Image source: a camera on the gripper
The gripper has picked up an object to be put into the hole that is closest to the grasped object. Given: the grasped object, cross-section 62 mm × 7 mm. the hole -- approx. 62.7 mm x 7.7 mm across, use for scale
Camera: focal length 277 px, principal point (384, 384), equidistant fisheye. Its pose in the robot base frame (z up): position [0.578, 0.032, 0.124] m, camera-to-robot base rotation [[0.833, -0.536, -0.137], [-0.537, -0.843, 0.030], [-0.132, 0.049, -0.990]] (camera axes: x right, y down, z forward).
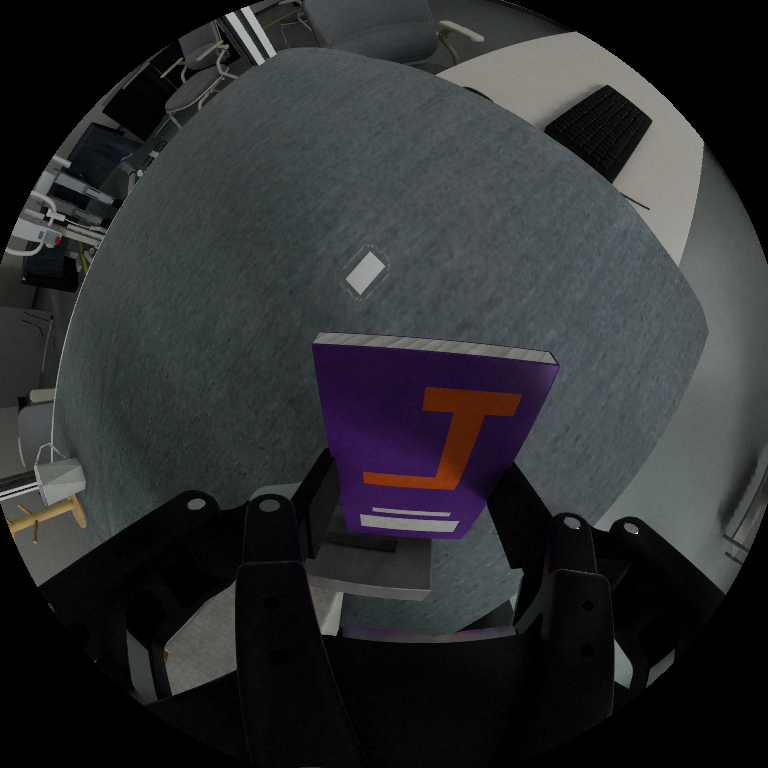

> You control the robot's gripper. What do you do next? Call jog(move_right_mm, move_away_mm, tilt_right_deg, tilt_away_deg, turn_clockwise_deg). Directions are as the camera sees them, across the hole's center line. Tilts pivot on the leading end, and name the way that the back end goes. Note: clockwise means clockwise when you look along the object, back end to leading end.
jog(-35.0, -5.3, 3, 4, 0)
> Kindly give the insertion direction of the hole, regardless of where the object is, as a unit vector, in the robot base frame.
[-0.58, -0.64, -0.51]
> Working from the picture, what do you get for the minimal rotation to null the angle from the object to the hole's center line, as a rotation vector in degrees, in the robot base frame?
[-2, 4, -2]
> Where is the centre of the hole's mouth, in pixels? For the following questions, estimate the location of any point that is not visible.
(340, 539)
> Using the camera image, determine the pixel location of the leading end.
(406, 531)
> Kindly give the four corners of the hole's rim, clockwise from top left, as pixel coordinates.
(288, 522), (397, 540), (396, 553), (284, 533)
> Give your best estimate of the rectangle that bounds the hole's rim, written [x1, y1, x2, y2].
[284, 522, 397, 553]
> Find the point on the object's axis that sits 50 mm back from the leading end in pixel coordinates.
(416, 485)
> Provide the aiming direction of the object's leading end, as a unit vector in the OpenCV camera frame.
[-0.02, 0.79, 0.62]
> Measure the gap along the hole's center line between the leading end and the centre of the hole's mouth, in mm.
7.7 mm
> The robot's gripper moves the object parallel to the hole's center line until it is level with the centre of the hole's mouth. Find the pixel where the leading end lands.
(404, 537)
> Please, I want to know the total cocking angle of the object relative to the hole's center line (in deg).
5 deg
